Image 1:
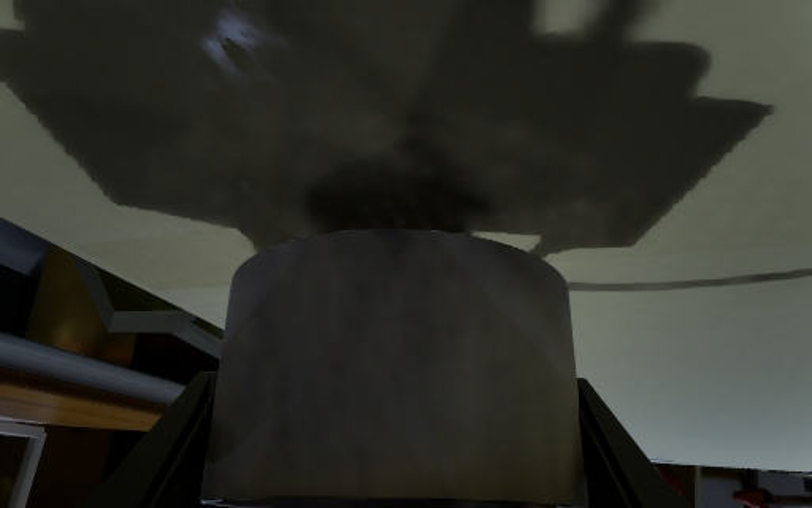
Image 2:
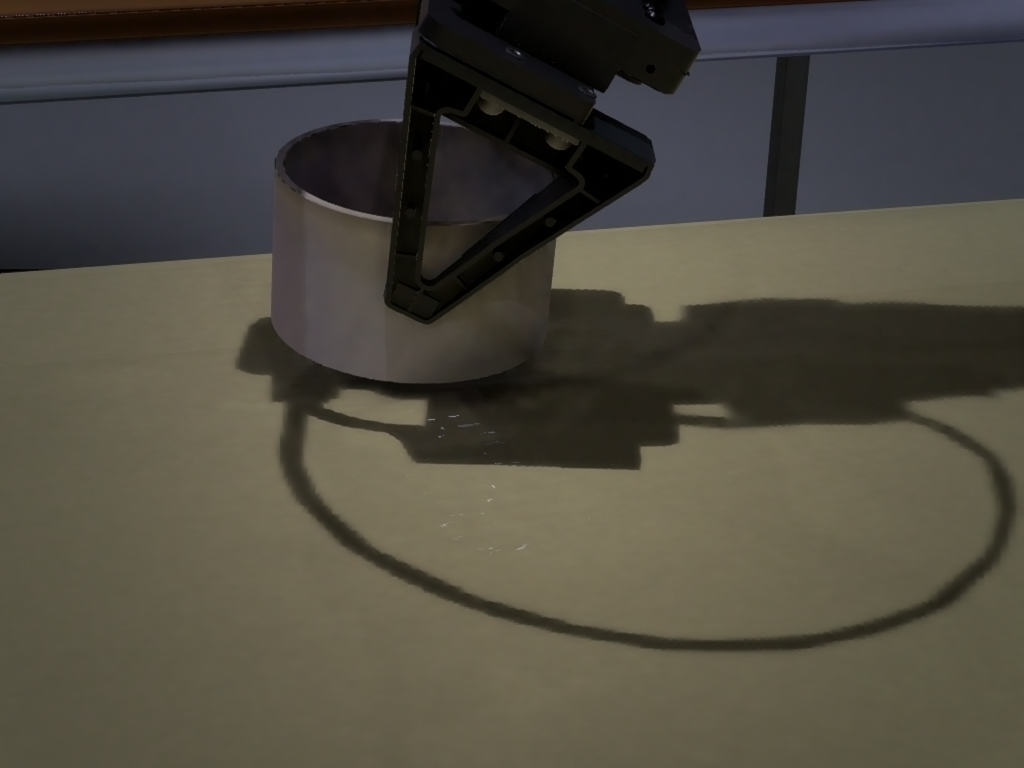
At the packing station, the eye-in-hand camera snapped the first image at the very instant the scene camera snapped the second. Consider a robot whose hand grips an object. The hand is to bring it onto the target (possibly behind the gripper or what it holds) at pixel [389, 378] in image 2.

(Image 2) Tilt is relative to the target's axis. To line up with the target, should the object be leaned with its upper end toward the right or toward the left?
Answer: Its upper end should be leaned toward the left.
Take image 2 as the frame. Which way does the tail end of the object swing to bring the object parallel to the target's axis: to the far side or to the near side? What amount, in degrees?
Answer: Far side, 3 deg
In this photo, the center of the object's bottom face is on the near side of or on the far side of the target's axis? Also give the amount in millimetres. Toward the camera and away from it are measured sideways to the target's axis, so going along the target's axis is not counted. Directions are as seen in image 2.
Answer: Far side, 2.8 mm
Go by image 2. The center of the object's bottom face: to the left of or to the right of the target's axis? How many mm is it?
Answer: Right, 6.1 mm
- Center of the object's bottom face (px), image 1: (399, 301)
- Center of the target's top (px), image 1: (416, 243)
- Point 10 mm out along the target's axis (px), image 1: (413, 278)
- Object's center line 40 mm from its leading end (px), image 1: (395, 469)
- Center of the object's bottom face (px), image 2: (409, 319)
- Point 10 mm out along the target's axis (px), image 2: (389, 348)
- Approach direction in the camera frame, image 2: [-0.03, 0.91, 0.42]
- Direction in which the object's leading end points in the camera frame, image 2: [-0.08, 0.88, 0.46]
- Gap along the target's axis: 18.3 mm
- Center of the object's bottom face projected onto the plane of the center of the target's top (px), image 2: (409, 375)
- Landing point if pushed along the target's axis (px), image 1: (405, 233)
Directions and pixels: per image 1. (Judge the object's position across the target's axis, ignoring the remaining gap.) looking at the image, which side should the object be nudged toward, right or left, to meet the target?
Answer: right
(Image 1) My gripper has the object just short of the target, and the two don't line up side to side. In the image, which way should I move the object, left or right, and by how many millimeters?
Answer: Right, 3.1 mm
